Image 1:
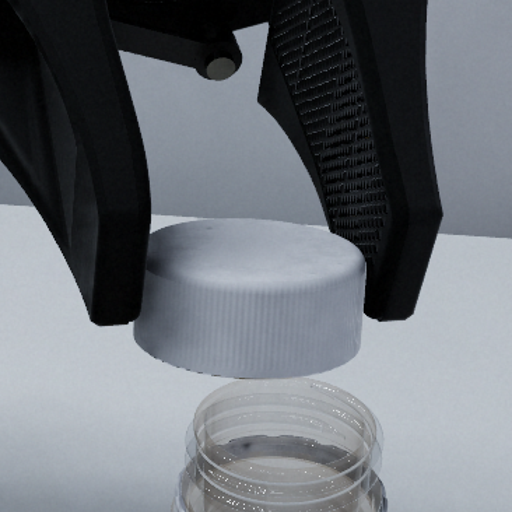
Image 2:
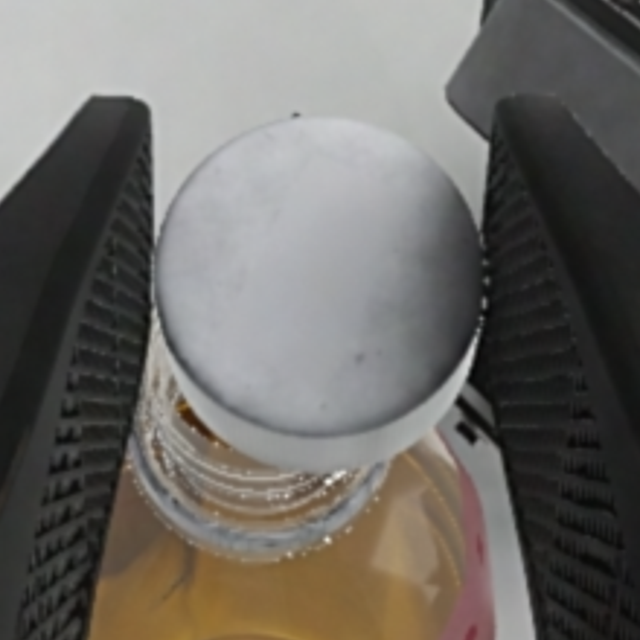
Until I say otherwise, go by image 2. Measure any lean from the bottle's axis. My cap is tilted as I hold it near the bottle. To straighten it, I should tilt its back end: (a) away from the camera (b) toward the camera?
a
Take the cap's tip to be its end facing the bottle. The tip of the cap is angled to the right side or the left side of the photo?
It is angled to the right side.
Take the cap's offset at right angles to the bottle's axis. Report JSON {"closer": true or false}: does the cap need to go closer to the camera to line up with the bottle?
{"closer": false}
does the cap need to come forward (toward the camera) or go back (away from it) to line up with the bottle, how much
back, 1.8 mm
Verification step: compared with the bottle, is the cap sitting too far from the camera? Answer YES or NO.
NO
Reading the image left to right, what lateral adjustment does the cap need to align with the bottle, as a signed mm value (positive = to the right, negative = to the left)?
-5.7 mm
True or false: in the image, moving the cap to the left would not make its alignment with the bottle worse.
True
